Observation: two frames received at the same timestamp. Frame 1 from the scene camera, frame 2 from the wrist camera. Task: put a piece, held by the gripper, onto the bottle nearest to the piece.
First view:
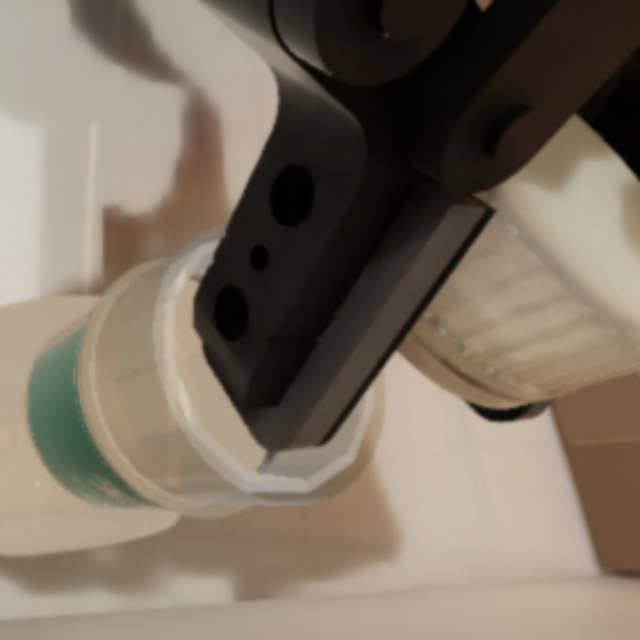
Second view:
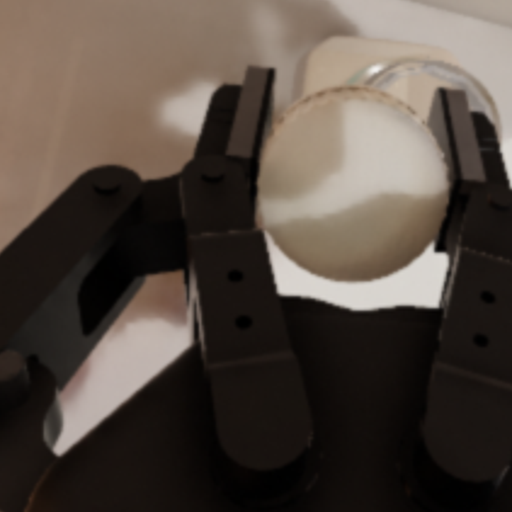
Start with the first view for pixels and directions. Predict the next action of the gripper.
Tilt the piece's back end 5.7° down in the image and 4.1° closer to the camera, pivoting on its leading end. Shift the piece 4.1 mm down in the image and 21.8 mm closer to the camera. Then guide it straight on.

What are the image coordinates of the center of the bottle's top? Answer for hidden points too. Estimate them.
[275, 351]

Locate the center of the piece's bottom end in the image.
[436, 260]

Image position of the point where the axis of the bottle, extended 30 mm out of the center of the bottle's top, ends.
[475, 286]

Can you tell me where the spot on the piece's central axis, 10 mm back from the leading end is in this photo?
[504, 225]

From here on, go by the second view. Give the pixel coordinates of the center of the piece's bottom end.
[350, 172]

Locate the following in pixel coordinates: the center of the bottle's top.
[427, 136]

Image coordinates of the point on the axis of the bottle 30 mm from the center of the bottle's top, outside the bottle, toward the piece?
[457, 147]

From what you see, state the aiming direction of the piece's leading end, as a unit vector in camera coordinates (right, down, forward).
[-0.07, -0.18, 0.98]

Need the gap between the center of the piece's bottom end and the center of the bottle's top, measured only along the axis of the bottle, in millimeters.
13.6

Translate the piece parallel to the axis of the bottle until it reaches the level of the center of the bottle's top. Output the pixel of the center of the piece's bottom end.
[344, 165]

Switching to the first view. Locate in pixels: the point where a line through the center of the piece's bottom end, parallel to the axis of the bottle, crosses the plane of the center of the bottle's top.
[362, 289]
